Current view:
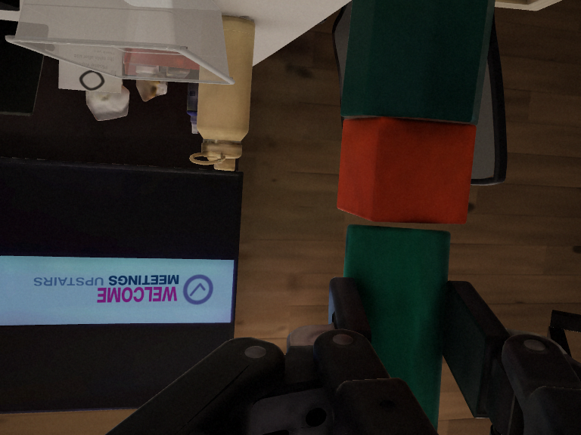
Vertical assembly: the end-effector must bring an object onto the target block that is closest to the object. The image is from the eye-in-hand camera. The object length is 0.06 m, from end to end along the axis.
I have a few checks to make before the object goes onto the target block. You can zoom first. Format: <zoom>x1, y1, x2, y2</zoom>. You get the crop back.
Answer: <zoom>290, 150, 530, 390</zoom>
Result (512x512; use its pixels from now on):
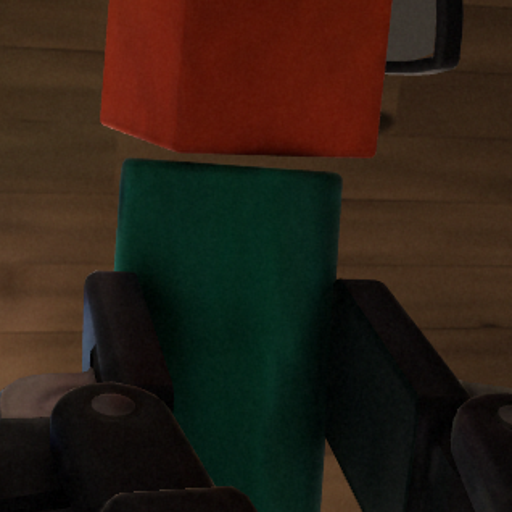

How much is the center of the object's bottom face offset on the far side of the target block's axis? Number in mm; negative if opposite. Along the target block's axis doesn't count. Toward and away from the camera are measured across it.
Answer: -2.8

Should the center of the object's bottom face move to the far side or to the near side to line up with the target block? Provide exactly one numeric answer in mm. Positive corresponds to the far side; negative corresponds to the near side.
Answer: 2.8

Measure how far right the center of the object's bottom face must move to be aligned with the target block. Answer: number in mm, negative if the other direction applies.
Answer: -0.4

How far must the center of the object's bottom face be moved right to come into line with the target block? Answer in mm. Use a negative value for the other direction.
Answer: -0.4

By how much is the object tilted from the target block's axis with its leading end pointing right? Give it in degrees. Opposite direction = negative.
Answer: -1

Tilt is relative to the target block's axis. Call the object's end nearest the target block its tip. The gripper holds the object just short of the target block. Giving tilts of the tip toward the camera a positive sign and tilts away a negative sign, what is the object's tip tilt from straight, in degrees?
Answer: -7°

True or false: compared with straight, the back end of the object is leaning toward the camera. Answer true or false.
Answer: true
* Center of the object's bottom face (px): (230, 164)
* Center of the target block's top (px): (229, 142)
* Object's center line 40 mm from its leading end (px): (211, 448)
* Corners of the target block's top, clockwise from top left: (96, 126), (276, 133), (378, 160), (172, 153)
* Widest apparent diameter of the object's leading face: 222 px
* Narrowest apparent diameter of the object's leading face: 4 px
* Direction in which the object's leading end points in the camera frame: [0.07, -1.00, 0.00]
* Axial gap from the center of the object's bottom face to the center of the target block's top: 2.8 mm
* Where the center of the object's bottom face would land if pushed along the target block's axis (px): (232, 144)
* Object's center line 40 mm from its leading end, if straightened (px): (205, 437)
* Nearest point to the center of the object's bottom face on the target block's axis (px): (228, 161)
